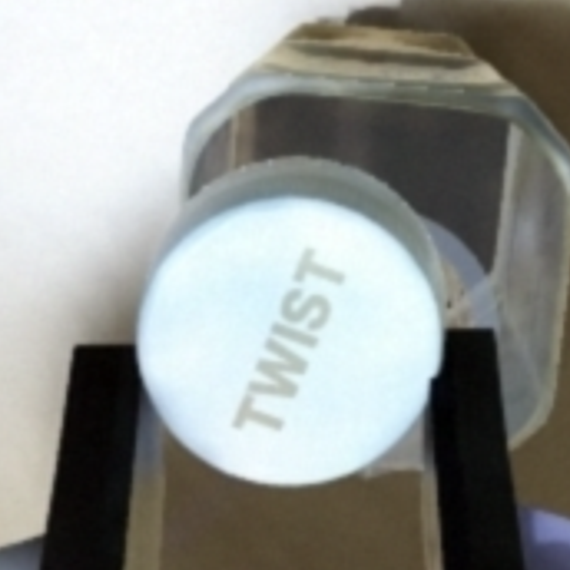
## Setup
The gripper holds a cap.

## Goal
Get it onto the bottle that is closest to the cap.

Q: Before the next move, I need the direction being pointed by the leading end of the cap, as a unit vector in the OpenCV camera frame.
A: [-0.05, -0.20, 0.98]

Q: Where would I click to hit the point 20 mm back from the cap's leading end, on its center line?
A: (289, 343)

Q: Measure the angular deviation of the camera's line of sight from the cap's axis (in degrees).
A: 12 degrees

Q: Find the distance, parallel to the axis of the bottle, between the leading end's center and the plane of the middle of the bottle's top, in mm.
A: Hard to tell when looking along the axis: roughly 0 to 20 mm. A side view would settle it.

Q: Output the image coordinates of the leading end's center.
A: (298, 300)

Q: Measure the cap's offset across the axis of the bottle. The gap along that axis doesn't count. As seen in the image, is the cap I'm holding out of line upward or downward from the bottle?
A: upward

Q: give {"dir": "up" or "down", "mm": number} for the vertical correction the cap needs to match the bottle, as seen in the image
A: {"dir": "down", "mm": 10}

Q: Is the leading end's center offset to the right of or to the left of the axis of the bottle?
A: left

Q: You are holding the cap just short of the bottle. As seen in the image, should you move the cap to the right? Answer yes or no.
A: Yes

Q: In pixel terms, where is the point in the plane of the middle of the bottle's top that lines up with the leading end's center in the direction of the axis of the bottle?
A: (301, 282)

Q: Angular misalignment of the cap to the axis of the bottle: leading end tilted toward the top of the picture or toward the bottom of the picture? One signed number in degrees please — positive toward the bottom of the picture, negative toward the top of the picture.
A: 0

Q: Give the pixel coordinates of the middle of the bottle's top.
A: (372, 369)
